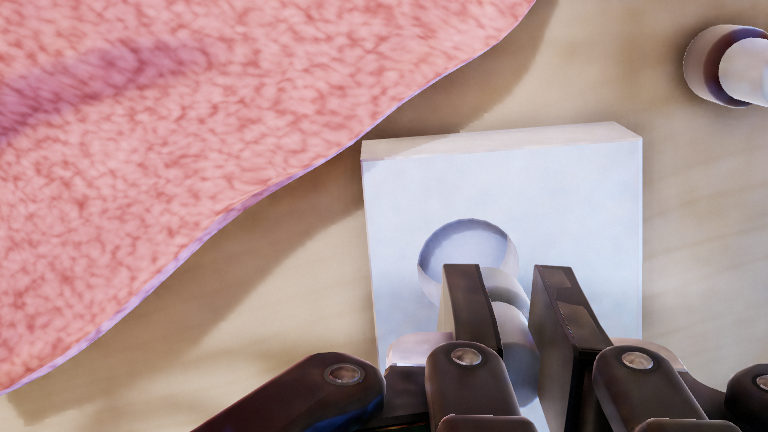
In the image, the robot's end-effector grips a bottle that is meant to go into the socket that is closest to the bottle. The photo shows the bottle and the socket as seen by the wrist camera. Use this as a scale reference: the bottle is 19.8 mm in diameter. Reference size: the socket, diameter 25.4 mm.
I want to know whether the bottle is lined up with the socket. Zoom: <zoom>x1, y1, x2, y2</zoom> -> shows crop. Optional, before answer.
<zoom>330, 132, 630, 432</zoom>
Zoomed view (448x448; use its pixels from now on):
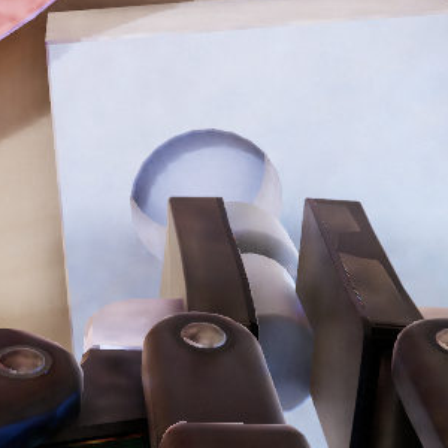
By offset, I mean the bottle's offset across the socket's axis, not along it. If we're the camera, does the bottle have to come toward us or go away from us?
toward us
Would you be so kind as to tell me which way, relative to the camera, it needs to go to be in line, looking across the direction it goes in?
Toward the camera
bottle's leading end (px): (229, 257)
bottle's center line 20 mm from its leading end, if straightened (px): (246, 307)
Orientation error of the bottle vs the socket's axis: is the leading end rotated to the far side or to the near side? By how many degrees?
far side, 1°
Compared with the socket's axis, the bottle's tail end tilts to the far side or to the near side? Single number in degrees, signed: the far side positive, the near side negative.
-1
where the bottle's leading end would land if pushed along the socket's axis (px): (222, 236)
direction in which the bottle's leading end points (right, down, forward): [-0.01, -0.23, 0.97]
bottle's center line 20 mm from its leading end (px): (246, 304)
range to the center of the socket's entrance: 21.3 cm
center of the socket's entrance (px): (206, 202)
